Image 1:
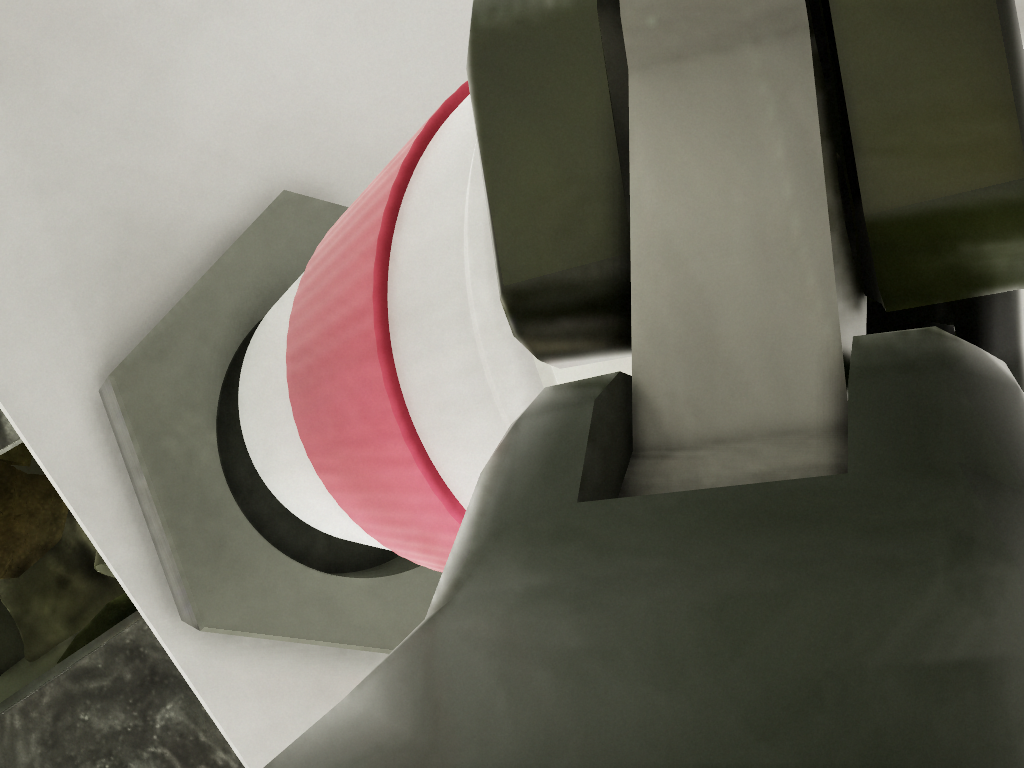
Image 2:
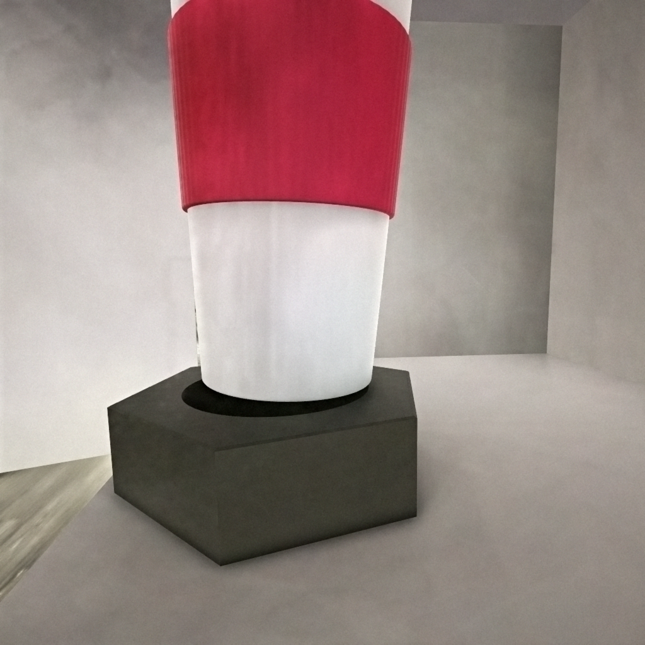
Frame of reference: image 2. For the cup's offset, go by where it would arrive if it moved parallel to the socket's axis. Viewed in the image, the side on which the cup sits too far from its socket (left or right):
Right
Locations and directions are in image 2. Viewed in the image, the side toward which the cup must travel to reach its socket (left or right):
Left
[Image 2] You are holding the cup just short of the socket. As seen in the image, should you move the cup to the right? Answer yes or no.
No
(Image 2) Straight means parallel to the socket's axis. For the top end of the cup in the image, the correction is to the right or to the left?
left
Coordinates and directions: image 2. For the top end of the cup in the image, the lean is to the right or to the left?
right
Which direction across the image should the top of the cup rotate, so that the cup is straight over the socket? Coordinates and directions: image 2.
Left
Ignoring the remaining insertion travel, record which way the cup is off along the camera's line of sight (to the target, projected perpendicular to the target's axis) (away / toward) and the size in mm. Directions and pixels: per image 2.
Away, 3.9 mm
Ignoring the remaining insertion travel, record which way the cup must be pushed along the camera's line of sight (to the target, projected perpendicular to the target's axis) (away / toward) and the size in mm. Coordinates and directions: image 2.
Toward, 3.9 mm
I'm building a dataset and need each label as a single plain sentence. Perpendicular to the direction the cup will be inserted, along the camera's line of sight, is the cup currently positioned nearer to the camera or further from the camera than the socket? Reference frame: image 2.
It is positioned further from the camera.
